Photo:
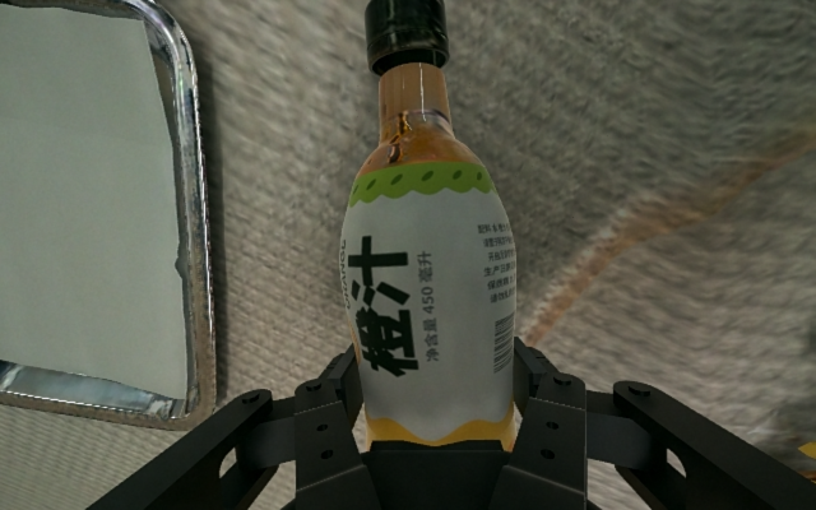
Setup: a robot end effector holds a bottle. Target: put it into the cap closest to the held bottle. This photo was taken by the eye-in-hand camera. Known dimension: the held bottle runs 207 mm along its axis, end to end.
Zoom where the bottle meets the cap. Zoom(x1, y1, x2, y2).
zoom(290, 0, 620, 330)
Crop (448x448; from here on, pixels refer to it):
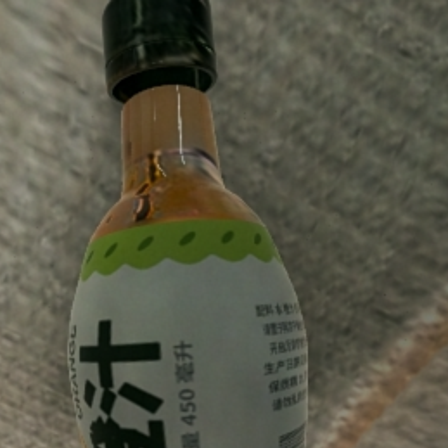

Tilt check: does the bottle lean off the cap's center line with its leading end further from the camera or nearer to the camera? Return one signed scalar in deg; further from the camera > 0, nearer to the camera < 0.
12

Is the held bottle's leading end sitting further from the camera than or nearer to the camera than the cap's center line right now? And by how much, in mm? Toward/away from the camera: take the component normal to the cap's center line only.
1.8 mm further

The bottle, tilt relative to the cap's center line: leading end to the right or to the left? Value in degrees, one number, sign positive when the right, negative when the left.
0

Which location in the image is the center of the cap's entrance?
(162, 88)

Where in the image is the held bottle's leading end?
(165, 112)

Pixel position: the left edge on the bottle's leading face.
(121, 117)

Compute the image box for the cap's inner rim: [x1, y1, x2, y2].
[112, 65, 212, 106]

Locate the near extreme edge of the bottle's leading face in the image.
(163, 85)

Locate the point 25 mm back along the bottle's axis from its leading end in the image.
(173, 199)

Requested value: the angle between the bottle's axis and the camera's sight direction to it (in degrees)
63

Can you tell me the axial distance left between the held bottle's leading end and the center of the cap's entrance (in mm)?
5.6

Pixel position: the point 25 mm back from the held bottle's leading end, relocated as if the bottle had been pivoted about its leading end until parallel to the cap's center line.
(173, 202)

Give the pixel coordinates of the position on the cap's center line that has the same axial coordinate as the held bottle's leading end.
(164, 110)

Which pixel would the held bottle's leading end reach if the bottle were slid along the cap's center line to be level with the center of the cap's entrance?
(163, 90)

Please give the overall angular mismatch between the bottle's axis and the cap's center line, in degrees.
12
